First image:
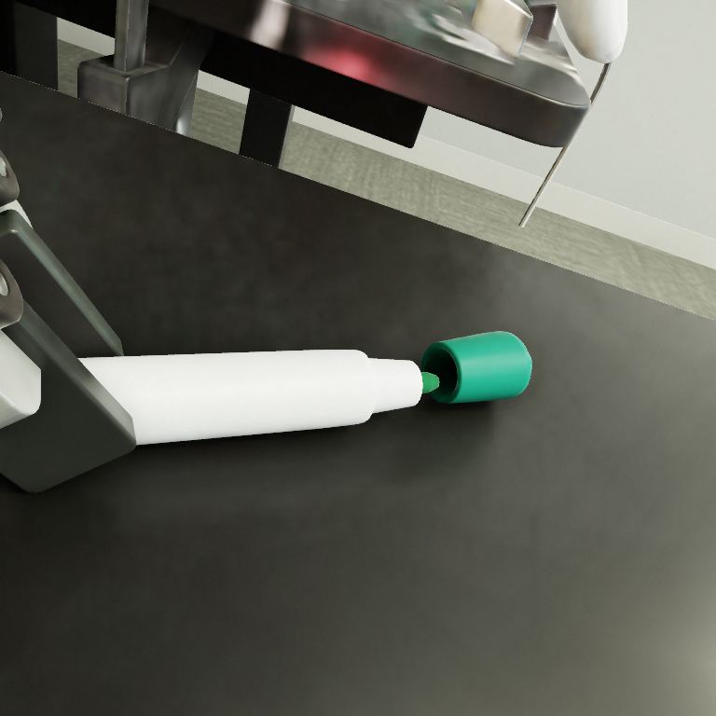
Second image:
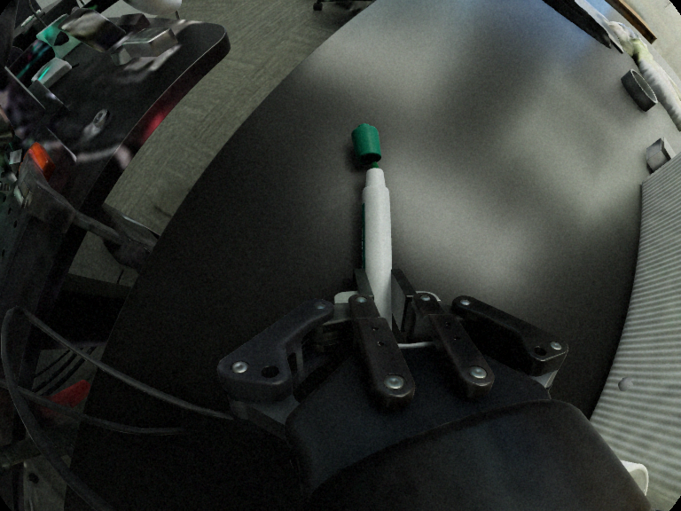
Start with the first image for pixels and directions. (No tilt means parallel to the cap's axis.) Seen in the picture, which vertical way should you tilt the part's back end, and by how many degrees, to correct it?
Down, 3°
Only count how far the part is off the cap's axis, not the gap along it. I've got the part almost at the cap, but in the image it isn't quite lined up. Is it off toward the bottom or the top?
bottom
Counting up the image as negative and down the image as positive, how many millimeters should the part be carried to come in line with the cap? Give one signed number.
-2.0 mm
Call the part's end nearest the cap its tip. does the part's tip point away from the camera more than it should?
no
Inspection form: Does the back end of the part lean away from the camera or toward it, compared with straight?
The back end leans 4° away from the camera.
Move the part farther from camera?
Yes
